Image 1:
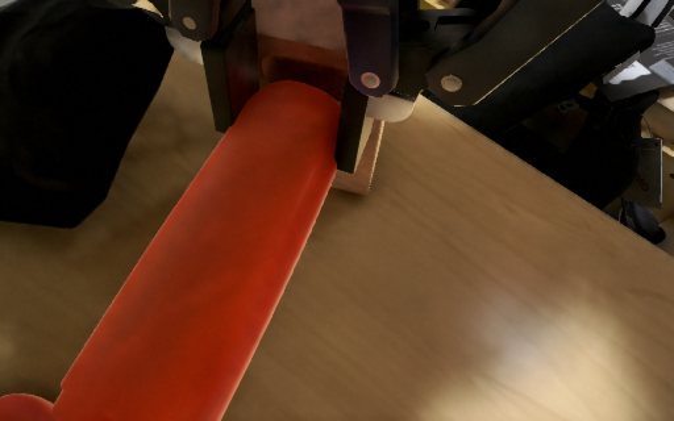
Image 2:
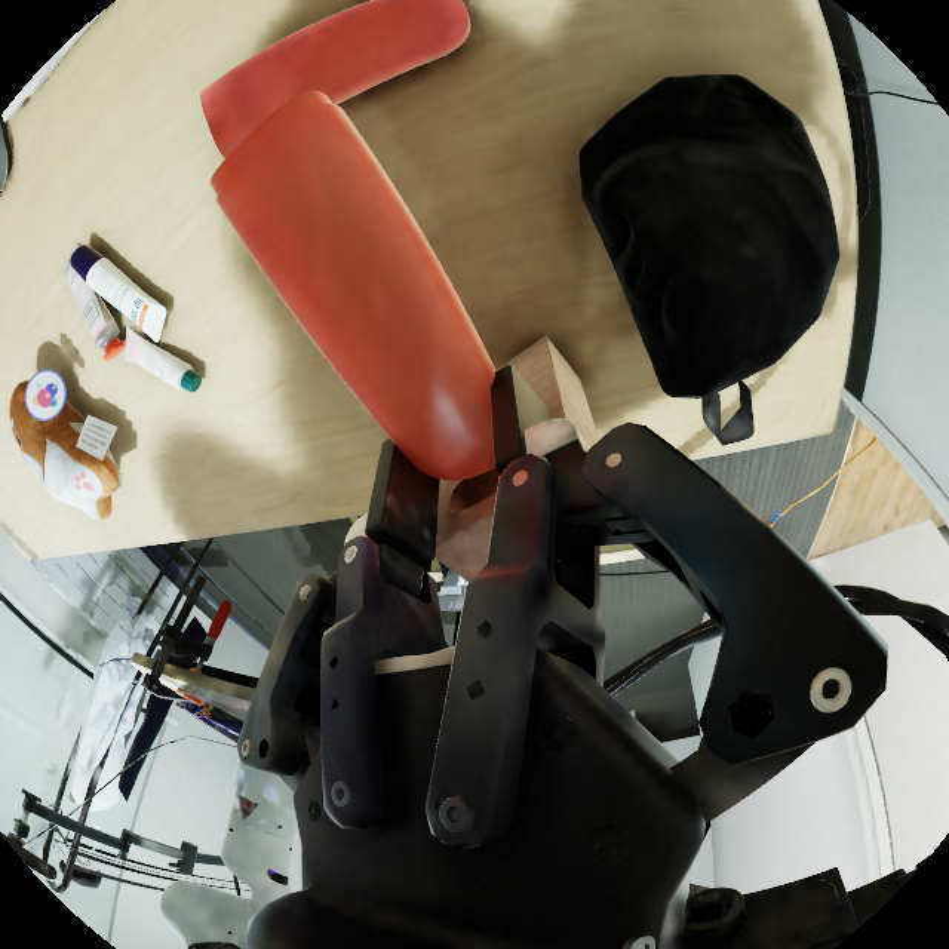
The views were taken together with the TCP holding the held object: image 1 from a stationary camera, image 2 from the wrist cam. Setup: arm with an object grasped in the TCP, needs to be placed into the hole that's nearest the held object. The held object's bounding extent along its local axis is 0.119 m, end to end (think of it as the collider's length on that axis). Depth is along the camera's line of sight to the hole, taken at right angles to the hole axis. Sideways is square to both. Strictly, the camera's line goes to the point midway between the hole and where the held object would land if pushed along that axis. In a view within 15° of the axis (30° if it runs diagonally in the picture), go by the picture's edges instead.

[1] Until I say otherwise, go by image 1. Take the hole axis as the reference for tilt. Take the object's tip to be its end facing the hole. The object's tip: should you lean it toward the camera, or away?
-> away
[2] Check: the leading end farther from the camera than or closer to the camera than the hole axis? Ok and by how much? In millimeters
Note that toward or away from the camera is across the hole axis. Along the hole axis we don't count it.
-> Farther, 3.0 mm
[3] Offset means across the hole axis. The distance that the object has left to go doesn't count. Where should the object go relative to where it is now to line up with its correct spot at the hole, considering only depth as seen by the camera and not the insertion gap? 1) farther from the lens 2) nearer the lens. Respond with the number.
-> 2
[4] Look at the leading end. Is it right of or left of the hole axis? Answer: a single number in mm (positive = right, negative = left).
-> +2.3
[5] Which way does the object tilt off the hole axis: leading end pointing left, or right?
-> Right
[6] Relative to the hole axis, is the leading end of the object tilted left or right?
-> Right
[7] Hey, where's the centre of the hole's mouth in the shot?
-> (312,79)
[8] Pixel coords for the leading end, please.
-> (315,92)
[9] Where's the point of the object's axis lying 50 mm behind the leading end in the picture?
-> (244,218)
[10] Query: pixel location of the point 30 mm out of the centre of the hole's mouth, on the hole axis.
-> (286,155)
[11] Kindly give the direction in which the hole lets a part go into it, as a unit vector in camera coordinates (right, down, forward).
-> [0.24, -0.89, 0.38]
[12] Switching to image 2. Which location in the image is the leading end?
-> (482,467)
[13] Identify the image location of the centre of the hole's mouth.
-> (491,476)
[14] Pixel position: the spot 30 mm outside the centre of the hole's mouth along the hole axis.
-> (423,411)
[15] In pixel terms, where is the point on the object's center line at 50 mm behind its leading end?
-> (394,332)
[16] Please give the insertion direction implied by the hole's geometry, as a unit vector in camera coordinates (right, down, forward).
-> [0.65, 0.61, 0.45]
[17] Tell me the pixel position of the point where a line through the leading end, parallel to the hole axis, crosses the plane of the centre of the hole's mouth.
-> (487,472)
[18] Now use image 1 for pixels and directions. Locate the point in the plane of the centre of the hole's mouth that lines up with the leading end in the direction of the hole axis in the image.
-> (316,87)
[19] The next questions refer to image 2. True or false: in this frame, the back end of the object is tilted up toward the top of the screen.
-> True
